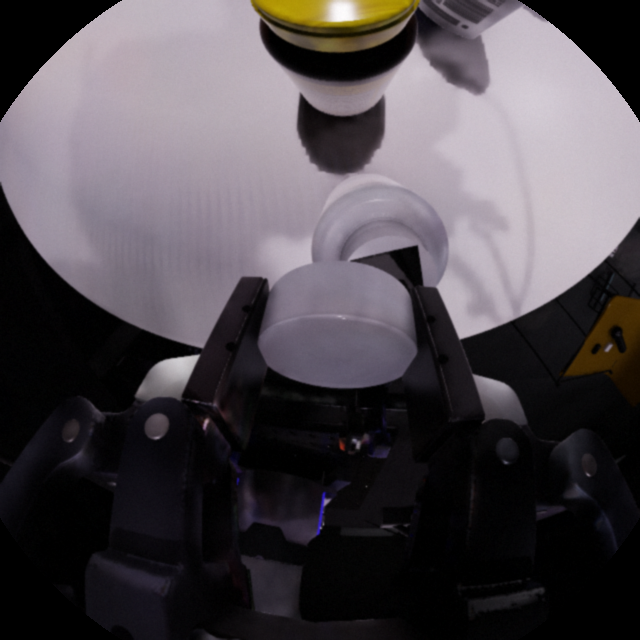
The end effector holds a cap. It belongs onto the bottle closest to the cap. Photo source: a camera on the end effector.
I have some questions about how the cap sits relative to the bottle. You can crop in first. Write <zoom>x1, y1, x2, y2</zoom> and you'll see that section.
<zoom>200, 150, 520, 470</zoom>
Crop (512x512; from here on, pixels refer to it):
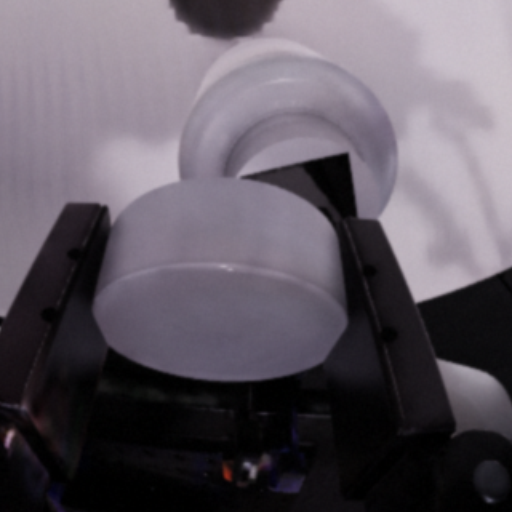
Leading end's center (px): (223, 262)
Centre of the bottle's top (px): (304, 212)
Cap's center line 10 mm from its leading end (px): (220, 314)
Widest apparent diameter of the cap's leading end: 231 px
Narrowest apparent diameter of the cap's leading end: 138 px
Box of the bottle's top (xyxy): [226, 137, 379, 275]
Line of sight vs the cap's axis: 55°
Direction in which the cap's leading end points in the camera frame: [0.09, -0.83, 0.55]
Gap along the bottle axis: 14 mm
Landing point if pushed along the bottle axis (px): (225, 221)
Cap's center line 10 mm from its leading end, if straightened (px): (221, 300)
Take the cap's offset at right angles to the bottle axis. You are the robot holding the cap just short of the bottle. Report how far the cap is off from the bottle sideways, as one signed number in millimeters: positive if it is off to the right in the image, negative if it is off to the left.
-16 mm
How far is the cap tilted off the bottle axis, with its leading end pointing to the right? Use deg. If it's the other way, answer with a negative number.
+4
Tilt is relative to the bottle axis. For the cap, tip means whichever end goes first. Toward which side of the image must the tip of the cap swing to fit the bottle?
Left
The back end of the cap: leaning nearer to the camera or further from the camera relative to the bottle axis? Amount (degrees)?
Further, 20°
